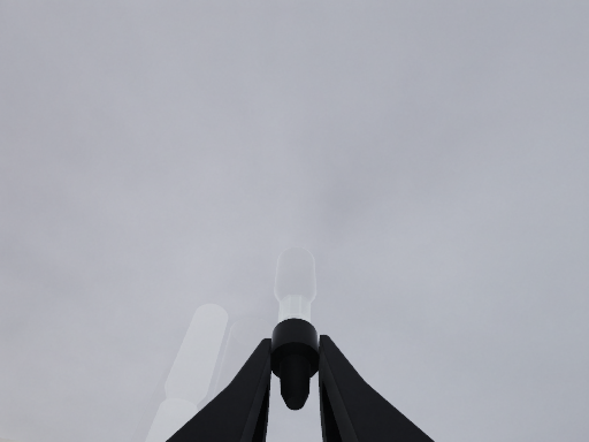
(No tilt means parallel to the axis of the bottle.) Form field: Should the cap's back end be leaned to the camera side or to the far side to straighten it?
The back end should be leaned 10° to the far side.

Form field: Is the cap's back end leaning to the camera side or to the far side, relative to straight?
The back end leans 10° to the camera side.

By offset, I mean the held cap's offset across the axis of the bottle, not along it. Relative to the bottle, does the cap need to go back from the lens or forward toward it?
Forward toward the lens, 2.4 mm.

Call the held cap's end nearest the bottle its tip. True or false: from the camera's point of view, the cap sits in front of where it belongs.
False
